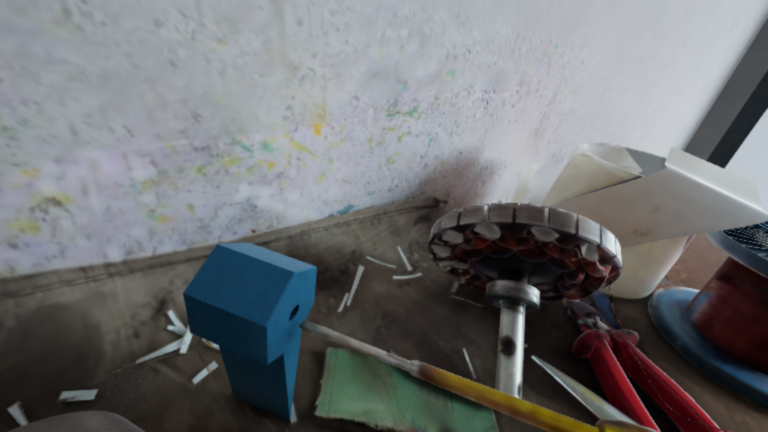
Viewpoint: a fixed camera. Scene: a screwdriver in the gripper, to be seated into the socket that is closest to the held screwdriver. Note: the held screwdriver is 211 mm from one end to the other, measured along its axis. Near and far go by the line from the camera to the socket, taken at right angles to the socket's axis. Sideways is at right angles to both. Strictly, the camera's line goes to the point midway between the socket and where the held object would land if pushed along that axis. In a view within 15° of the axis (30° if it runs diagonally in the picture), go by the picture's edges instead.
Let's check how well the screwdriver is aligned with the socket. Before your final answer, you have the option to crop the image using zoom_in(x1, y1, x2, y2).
zoom_in(270, 270, 370, 370)
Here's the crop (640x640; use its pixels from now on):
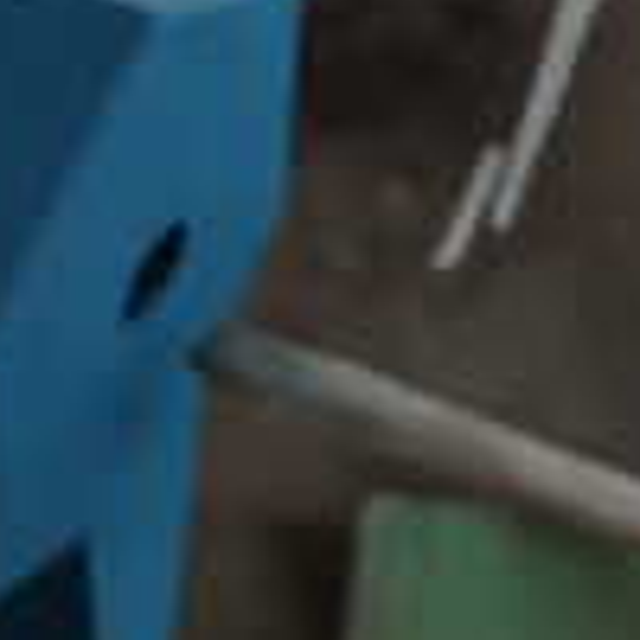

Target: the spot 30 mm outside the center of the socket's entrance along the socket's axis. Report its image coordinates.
(596,446)

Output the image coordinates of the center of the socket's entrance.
(154,273)

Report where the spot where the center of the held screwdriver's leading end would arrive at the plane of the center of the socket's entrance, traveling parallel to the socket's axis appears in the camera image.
(161,327)

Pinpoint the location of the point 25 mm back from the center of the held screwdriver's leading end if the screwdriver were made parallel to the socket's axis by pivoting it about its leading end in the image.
(557,484)

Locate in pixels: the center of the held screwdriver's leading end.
(199,342)

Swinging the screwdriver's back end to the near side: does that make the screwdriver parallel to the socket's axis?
No

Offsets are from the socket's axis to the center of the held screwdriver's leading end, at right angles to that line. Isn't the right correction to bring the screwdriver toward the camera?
Yes

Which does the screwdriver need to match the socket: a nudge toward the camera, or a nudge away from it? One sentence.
It needs a nudge toward the camera.

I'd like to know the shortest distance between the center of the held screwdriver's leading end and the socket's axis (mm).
6.1 mm
